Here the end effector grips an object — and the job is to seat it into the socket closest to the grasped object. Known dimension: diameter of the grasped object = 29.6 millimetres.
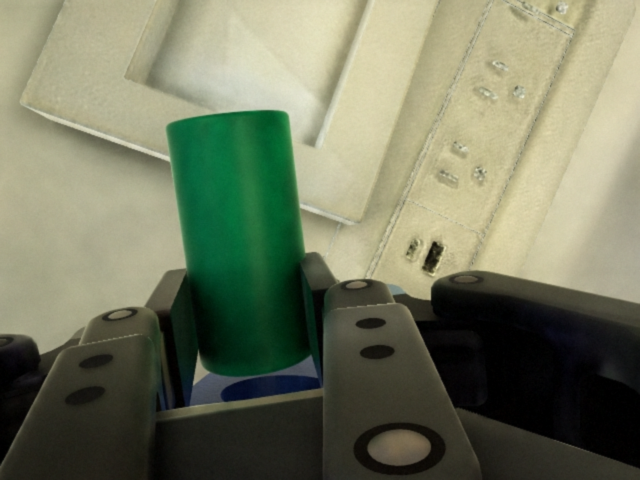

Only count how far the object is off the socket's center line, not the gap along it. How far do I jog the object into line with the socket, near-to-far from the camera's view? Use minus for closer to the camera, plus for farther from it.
+5.5 mm
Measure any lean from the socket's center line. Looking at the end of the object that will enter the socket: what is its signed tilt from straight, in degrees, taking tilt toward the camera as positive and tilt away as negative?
-6°
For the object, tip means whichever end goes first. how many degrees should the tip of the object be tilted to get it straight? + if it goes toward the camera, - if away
+6°
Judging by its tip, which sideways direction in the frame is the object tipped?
Right
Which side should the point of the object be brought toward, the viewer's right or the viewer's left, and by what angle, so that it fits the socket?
The viewer's left, 6°
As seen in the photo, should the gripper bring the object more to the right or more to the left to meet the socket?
It should bring it more to the right.
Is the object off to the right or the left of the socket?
It's off to the left.
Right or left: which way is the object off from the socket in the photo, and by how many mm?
Left, 5.1 mm
